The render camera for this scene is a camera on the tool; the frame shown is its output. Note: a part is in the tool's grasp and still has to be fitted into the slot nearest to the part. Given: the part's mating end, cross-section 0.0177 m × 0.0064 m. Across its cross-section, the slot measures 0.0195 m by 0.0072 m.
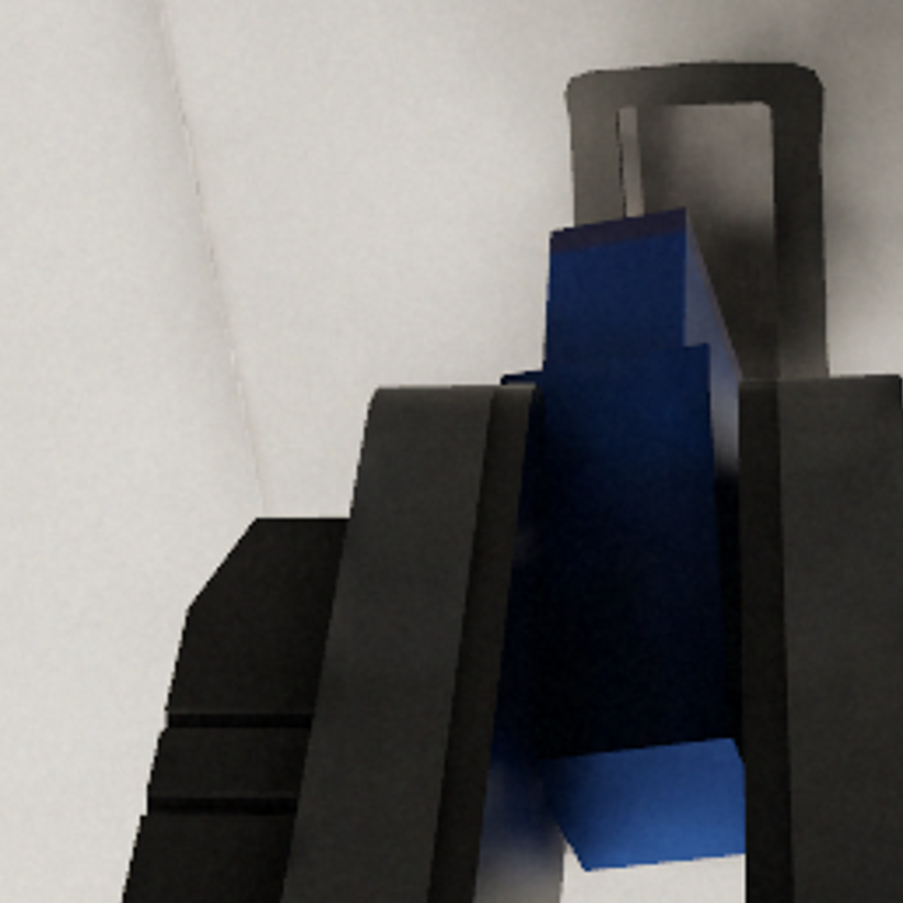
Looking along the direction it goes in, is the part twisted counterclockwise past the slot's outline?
Yes.
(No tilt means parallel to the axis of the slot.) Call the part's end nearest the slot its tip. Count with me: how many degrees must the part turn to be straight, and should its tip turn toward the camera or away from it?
14 degrees, away from the camera.
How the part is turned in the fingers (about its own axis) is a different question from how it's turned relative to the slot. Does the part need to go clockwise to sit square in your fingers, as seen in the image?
Yes
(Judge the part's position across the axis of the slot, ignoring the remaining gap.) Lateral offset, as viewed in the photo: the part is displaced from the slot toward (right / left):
Left
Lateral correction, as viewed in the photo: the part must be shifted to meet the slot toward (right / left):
Right
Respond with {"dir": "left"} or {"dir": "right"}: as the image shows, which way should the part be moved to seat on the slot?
{"dir": "right"}
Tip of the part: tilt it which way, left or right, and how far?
3° to the right
